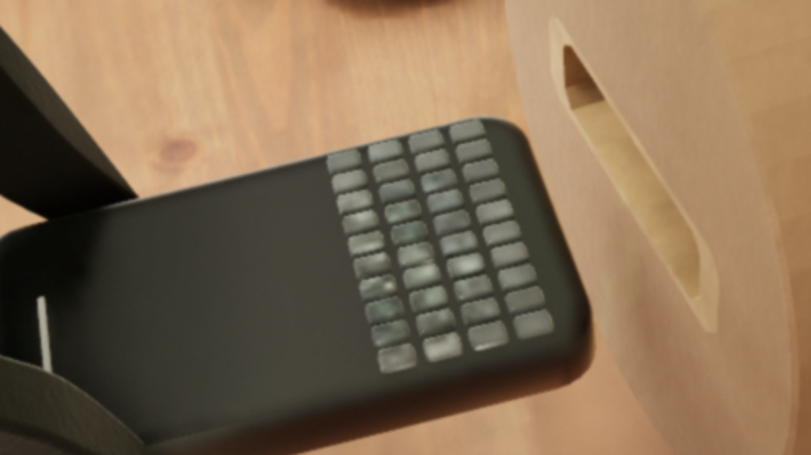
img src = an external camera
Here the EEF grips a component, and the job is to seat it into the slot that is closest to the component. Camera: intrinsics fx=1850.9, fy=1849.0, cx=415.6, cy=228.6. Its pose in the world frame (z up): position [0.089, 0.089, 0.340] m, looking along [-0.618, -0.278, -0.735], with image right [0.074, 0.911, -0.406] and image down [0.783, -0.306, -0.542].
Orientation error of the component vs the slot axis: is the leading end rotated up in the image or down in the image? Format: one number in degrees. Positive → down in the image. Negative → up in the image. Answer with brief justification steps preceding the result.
Leading end at (561, 234)
50 mm back along its center line: (278, 304)
If it were straight, that would be at (284, 322)
The difference has a component of 18.8 px up in the image
At about 5.91 px/mm, that's 18.8 / 5.91 = 3.2 mm
Its rear end leans asin(3.2 / 50) = 4° that way, so its leading end points down in the image
Answer: 4
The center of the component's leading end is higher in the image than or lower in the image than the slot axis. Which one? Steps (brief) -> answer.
Leading end at (561, 234), slot at (627, 166)
Gap along the axis ≈ 17.5 mm
Pushed straight in, it lands at (654, 205)
Its miss has a component of 44.9 px down in the image
Scale that way ≈ 5.67 px/mm
Offset = 44.9 / 5.67 = 7.9 mm
Answer: Lower
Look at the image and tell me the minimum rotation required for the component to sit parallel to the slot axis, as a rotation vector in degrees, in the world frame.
[-3, 2, 7]
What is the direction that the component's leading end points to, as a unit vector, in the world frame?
[-0.15, 0.94, -0.30]
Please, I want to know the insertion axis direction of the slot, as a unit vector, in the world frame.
[-0.27, 0.90, -0.35]
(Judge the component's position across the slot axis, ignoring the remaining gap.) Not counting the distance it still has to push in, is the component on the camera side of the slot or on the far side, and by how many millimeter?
On the camera side, 8.0 mm.
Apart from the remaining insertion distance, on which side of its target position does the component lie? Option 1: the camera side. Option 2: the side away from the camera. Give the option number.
1
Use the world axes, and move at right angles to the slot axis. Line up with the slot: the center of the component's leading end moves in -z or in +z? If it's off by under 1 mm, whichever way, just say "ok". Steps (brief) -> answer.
Move down in the image ≈ -7.9 mm, along [0.78, -0.01, -0.63]
Move away from the camera ≈ 8.0 mm, along [-0.57, -0.44, -0.69]
z: -7.9 × -0.63 + 8.0 × -0.69 = -0.5 mm
Answer: ok
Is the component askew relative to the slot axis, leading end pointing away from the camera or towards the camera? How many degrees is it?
Towards, 7 degrees
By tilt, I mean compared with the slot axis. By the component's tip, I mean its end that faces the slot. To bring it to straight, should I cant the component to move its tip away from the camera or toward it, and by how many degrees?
Tip away from the camera, 7°
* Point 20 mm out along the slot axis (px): (523, 199)
